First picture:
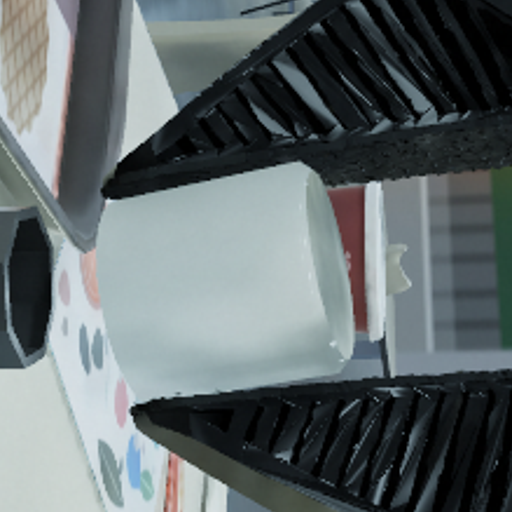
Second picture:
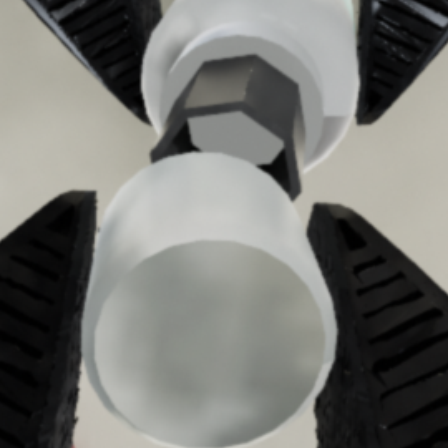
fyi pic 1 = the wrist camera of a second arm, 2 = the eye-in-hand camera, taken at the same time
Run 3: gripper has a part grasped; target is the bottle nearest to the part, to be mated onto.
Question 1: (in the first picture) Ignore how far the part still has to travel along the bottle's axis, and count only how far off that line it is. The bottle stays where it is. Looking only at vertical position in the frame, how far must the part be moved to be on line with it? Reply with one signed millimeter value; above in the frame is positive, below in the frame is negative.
+2.1 mm
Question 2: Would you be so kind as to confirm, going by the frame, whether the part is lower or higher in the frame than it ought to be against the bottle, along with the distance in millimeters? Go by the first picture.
Lower, 2.1 mm
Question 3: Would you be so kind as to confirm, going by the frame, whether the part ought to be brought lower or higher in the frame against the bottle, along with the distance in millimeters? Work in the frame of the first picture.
Higher, 2.1 mm
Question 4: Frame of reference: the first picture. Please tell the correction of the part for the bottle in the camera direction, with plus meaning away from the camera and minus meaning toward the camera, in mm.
-6.0 mm
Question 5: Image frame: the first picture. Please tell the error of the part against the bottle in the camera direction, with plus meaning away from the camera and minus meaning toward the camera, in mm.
+6.0 mm
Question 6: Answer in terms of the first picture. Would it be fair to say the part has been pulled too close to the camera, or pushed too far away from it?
pushed
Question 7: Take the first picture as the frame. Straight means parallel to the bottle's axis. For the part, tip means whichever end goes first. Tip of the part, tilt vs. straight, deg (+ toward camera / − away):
-5°
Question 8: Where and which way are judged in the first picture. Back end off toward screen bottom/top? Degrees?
Toward screen top, 10°
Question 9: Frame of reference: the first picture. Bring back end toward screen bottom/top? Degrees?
Toward screen bottom, 10°
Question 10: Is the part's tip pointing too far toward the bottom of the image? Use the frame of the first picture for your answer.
Yes
